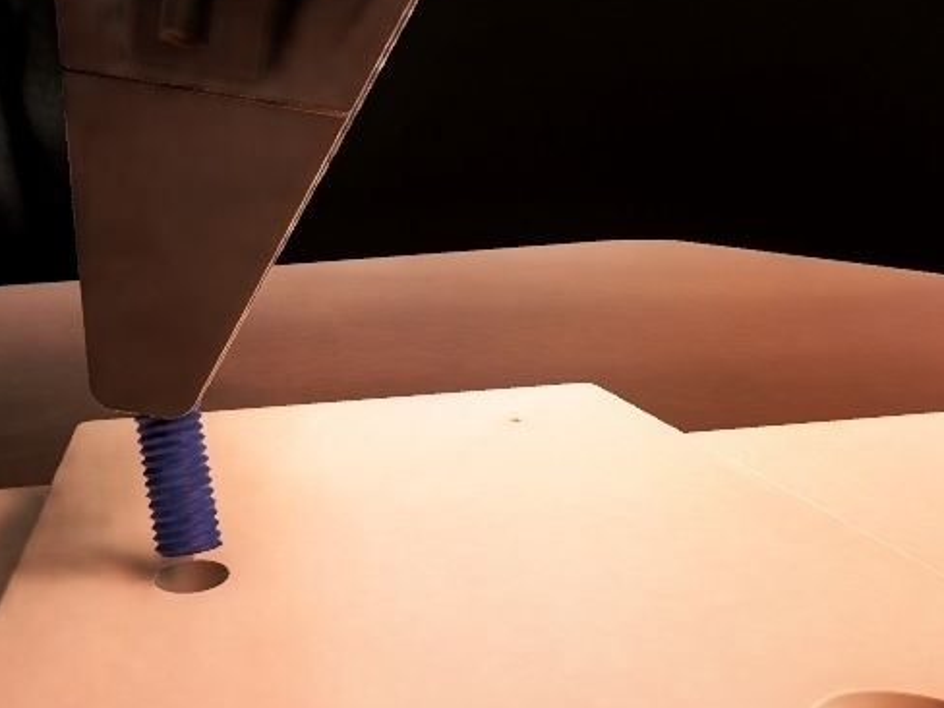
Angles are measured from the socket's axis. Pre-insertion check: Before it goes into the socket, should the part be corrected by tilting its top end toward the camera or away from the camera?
Its top end should be tilted 13° toward the camera.
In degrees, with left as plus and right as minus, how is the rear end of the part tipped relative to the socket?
+4°
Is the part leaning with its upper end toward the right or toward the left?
Its upper end is leaning toward the left.
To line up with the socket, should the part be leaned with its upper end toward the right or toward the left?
Its upper end should be leaned toward the right.
